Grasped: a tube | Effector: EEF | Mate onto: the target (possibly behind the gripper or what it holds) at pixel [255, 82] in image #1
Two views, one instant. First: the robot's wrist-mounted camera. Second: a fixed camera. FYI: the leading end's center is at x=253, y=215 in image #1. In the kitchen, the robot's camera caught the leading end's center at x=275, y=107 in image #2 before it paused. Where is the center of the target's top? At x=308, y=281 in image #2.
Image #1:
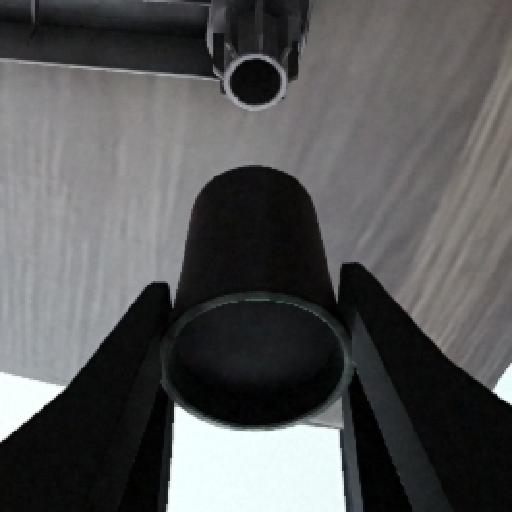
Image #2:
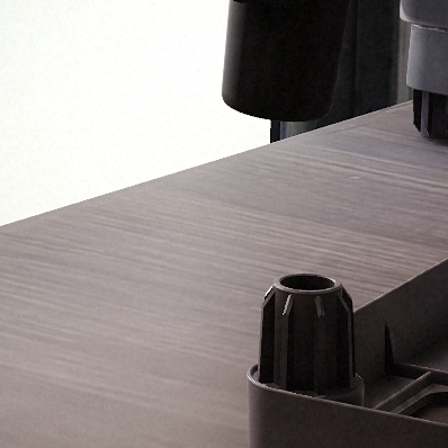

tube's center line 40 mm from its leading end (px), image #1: x=256, y=369
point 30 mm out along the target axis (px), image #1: x=256, y=160
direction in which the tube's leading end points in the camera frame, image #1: [0.02, -0.38, 0.92]
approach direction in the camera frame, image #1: [0.02, -0.48, 0.88]
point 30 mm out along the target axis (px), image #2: x=312, y=139
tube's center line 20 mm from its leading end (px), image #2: x=287, y=11
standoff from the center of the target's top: 35.7 mm
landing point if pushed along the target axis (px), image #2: x=271, y=275
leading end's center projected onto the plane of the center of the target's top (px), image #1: x=252, y=115

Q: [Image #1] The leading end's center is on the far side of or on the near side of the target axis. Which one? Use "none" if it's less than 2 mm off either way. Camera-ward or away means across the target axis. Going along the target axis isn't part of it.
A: far side

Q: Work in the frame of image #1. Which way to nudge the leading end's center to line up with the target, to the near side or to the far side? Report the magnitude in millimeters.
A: near side, 8.4 mm

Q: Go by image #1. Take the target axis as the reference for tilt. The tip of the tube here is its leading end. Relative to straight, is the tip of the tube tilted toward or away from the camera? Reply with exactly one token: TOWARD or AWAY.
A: AWAY
